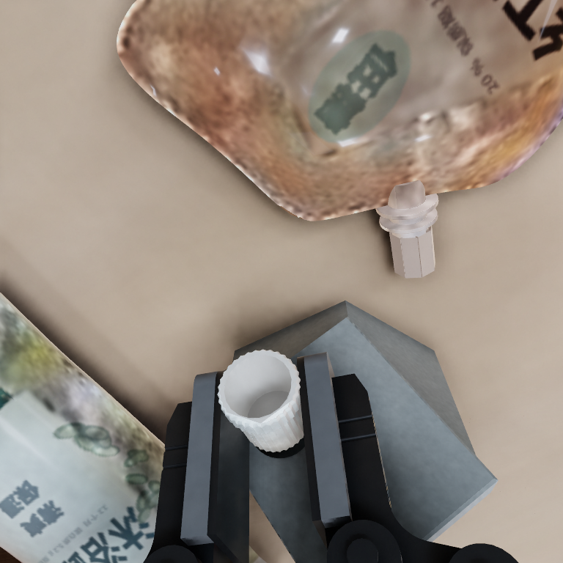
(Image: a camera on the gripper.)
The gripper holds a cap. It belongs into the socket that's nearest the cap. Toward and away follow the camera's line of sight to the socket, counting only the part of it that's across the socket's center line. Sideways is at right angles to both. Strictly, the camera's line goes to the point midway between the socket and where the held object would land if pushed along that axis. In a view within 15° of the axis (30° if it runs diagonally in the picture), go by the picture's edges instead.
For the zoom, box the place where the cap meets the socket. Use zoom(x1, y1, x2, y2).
zoom(220, 360, 390, 530)
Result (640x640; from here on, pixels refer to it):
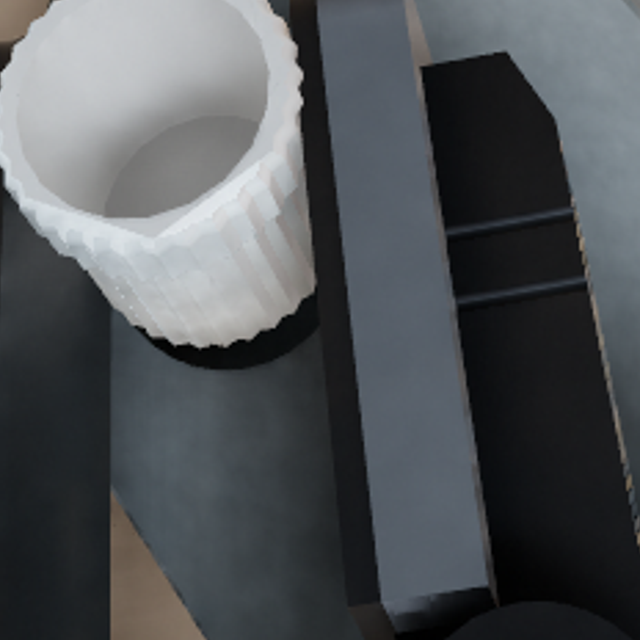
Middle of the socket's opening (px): (228, 243)
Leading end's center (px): (216, 228)
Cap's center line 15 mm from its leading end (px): (156, 118)
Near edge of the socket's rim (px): (292, 349)
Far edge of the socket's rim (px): (168, 143)
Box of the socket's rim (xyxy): [108, 123, 352, 370]
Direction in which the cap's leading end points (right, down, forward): [0.22, 0.60, 0.77]
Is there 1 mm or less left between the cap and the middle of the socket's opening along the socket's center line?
No
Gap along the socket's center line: 15.6 mm
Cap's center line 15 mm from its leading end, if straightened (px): (166, 145)
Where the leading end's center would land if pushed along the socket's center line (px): (259, 299)
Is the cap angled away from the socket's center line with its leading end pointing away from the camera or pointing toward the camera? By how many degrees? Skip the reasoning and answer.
Toward, 6.7°
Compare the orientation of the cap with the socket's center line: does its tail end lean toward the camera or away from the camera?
Away
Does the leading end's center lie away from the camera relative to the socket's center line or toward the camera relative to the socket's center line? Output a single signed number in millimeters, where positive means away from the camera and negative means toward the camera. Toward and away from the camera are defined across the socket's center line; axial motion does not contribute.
-4.6
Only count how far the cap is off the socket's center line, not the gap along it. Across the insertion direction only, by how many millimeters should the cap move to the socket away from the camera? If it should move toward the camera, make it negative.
+4.6 mm
